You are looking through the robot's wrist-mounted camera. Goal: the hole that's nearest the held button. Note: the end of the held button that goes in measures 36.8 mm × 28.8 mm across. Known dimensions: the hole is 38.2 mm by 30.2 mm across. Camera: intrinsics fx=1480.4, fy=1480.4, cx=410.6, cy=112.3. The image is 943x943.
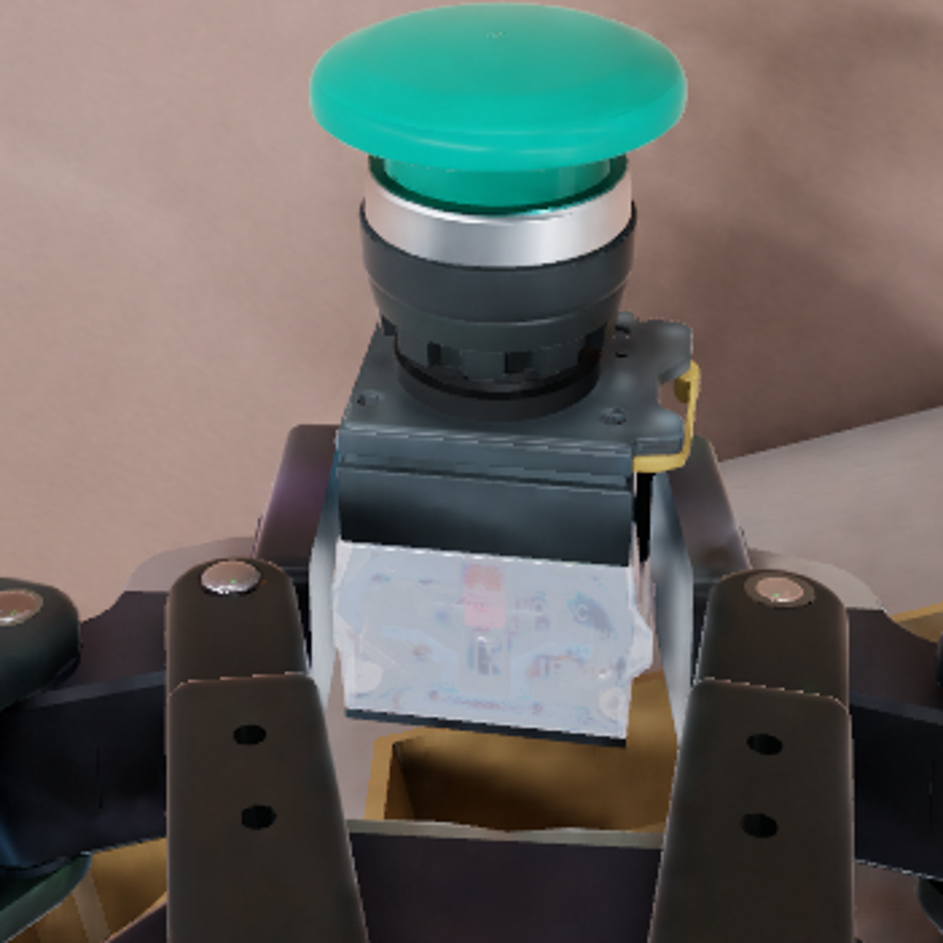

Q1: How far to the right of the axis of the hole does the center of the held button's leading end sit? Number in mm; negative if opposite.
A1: -0.2
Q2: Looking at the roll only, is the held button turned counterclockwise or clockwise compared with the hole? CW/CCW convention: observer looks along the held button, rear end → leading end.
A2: Clockwise
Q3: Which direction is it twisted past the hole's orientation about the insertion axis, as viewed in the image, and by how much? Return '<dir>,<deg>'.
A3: clockwise,9
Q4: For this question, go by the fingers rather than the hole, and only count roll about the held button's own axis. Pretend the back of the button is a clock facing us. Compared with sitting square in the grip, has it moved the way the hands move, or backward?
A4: It has moved the way the hands move, 7°.
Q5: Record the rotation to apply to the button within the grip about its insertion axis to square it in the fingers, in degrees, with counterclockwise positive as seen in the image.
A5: +7°
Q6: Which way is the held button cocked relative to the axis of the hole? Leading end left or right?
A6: Left
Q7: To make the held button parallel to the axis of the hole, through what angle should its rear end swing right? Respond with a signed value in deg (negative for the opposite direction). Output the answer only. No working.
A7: -13
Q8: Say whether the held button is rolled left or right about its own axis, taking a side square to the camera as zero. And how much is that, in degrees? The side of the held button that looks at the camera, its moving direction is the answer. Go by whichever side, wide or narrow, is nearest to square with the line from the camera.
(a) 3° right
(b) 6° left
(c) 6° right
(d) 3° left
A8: b
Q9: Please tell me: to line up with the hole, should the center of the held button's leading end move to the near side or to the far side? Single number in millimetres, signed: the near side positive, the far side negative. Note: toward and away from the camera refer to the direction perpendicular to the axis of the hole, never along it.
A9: +2.9
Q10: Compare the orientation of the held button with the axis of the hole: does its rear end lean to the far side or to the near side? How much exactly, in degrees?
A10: Near side, 17°
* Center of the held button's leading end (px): (497,652)
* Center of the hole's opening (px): (534,774)
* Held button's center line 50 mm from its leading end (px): (497,294)
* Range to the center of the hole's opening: 19.8 cm
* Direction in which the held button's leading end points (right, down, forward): [0.02, 0.93, 0.38]
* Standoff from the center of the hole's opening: 14.8 mm
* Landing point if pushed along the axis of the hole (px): (529,762)
